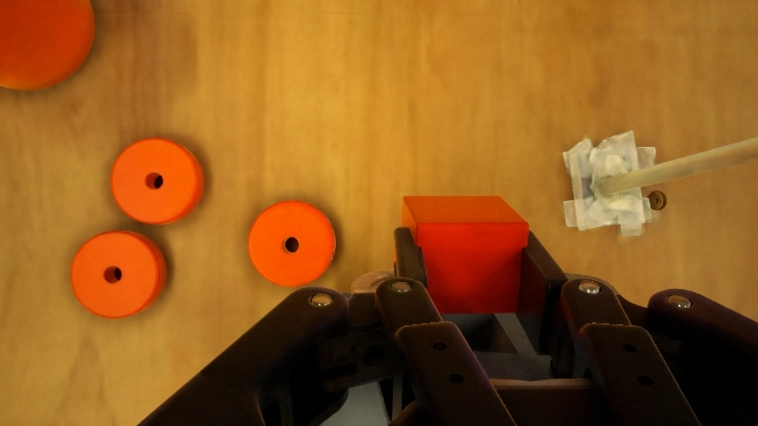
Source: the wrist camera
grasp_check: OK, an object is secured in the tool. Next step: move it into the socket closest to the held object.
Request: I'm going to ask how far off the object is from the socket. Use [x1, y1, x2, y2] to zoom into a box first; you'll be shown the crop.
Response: [300, 150, 560, 410]
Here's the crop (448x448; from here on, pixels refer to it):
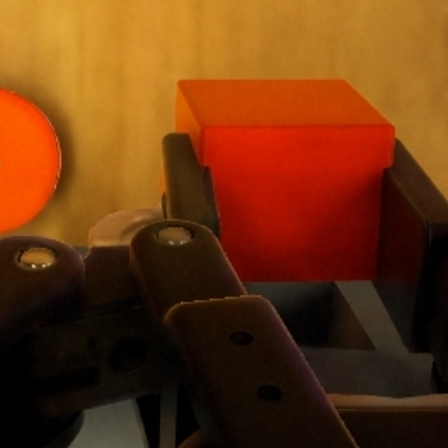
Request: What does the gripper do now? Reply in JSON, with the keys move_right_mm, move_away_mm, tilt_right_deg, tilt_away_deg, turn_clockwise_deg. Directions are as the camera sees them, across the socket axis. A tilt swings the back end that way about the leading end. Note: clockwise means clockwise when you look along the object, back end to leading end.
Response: {"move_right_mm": 0.2, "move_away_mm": 7.5, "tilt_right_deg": 3, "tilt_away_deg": 6, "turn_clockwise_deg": 2}
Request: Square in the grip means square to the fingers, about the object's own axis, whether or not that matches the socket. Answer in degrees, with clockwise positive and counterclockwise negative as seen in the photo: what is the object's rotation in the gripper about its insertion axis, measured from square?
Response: -2.0°
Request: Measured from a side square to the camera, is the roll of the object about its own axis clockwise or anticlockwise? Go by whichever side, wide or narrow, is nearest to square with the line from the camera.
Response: Anticlockwise
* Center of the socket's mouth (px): [265, 307]
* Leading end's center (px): [270, 244]
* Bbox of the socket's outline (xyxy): [169, 270, 381, 351]
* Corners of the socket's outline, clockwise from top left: [169, 270], [333, 280], [381, 351], [182, 339]
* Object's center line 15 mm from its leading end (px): [275, 168]
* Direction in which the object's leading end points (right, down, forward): [-0.01, 0.96, 0.27]
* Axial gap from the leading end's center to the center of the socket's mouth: 15 mm
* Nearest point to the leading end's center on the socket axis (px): [273, 232]
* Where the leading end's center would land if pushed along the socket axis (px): [262, 321]
